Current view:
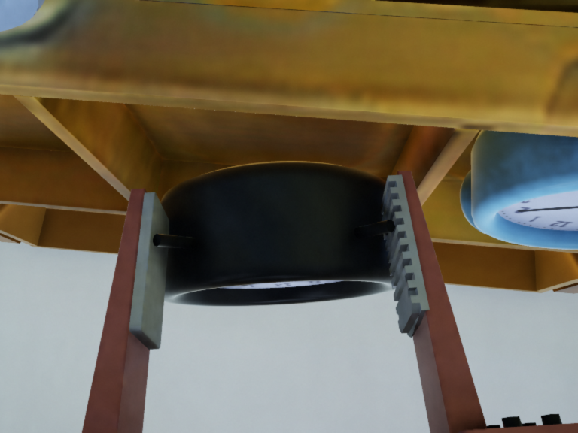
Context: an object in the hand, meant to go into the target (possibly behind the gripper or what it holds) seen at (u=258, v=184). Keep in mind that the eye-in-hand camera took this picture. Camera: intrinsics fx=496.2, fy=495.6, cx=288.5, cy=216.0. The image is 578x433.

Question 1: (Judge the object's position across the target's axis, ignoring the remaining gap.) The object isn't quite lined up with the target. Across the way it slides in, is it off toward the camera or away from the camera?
toward

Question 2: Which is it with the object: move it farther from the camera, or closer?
Move it farther from the camera, 10 mm.

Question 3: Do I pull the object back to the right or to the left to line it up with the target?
left

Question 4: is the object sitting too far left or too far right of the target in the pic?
too far right

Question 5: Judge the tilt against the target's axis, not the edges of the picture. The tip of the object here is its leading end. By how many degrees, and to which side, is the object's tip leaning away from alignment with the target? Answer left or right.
9 degrees, left

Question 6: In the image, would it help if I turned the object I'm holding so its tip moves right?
Yes

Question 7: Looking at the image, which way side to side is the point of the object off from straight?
Left
